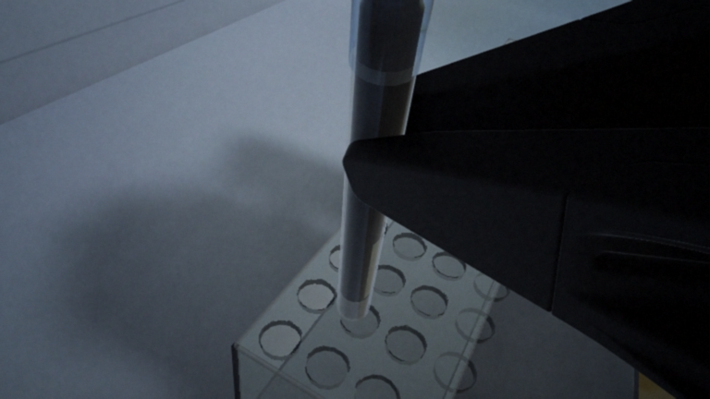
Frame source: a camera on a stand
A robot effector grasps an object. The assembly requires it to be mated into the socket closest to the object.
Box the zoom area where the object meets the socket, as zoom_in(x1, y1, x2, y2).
zoom_in(220, 190, 410, 380)
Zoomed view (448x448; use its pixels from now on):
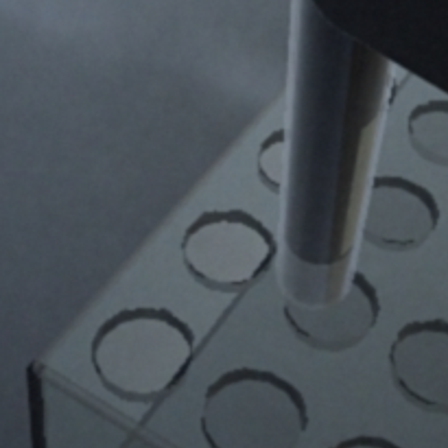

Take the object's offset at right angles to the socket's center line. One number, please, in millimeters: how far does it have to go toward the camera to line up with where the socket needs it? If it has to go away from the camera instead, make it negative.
-2 mm

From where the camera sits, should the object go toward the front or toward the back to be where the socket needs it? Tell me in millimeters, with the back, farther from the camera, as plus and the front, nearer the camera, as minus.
+2 mm

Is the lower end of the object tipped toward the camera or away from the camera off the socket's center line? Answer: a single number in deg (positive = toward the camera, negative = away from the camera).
-13

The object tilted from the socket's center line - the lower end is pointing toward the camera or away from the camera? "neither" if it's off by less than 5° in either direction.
Away

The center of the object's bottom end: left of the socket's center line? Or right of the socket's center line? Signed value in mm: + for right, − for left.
-3

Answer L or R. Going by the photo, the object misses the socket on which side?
L

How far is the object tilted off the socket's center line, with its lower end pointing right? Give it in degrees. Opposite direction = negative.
1

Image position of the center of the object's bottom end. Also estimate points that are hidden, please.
(314, 272)

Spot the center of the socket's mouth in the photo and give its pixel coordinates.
(330, 302)

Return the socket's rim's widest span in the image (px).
91

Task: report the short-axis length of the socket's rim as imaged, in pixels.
76

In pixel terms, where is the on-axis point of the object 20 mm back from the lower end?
(324, 197)

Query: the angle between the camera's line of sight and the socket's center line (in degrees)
35

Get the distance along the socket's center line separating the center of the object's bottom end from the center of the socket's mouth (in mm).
8

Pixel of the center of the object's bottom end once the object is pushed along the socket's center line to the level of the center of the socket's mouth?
(307, 309)

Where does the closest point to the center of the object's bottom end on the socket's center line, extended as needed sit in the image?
(338, 265)
